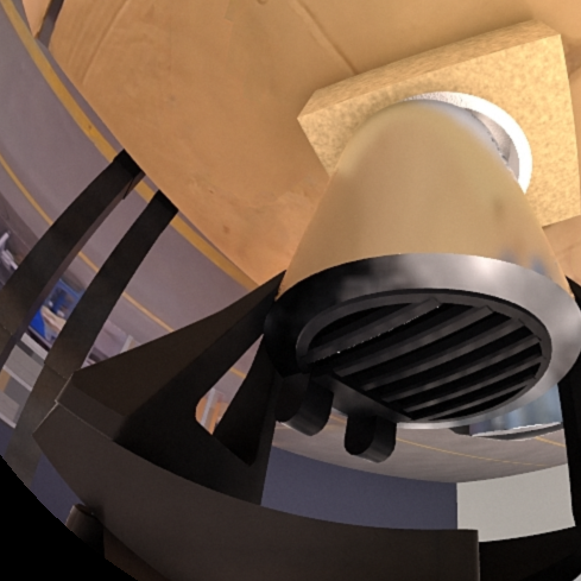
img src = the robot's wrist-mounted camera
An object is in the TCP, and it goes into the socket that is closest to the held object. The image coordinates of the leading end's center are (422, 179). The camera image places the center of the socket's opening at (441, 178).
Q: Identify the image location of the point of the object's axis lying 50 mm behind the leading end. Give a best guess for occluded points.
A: (423, 240)
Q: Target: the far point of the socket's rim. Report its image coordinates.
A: (443, 234)
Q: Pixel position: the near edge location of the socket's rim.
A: (438, 105)
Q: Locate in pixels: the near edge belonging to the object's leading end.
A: (416, 98)
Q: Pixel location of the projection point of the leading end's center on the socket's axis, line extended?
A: (442, 186)
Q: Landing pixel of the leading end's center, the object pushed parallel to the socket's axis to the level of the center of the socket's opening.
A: (422, 171)
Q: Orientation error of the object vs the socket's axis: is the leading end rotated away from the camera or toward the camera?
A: away
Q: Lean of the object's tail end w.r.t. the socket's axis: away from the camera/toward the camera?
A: toward
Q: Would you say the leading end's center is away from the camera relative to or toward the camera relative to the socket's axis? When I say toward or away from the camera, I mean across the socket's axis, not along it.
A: toward
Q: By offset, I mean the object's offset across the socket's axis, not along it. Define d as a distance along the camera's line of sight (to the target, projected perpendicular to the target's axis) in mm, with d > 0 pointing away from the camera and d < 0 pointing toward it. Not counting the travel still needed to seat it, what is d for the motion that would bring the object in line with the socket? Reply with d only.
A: 5.5
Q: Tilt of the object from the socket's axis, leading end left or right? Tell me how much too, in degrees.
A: left, 1°
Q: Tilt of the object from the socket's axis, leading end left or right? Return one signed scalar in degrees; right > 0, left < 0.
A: -1
